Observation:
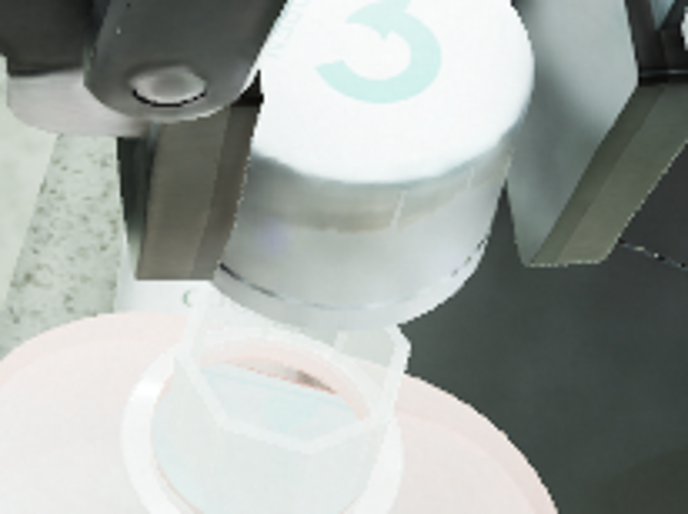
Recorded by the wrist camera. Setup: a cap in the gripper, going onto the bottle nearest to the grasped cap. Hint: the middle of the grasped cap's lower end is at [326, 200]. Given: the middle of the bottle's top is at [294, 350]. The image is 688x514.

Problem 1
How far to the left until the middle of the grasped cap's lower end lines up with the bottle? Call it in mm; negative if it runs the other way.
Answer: -0.4
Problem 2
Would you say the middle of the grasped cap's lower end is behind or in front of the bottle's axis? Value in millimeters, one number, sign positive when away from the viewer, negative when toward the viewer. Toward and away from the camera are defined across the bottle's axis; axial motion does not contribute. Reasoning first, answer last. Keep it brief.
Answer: Bottom at [326, 200], bottle at [294, 350]
Gap along the axis ≈ 25.5 mm
Pushed straight on, it lands at [293, 337]
Its miss has a component of 12.7 px away from the viewer
Scale that way ≈ 7.84 px/mm
Offset = 12.7 / 7.84 = 1.6 mm
Answer: 1.6
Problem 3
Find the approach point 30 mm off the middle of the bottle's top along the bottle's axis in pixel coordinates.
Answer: [334, 186]
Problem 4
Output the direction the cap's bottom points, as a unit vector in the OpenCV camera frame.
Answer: [0.04, 0.58, 0.82]
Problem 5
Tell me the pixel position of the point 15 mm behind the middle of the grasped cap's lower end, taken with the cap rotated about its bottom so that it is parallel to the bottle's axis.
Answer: [349, 103]
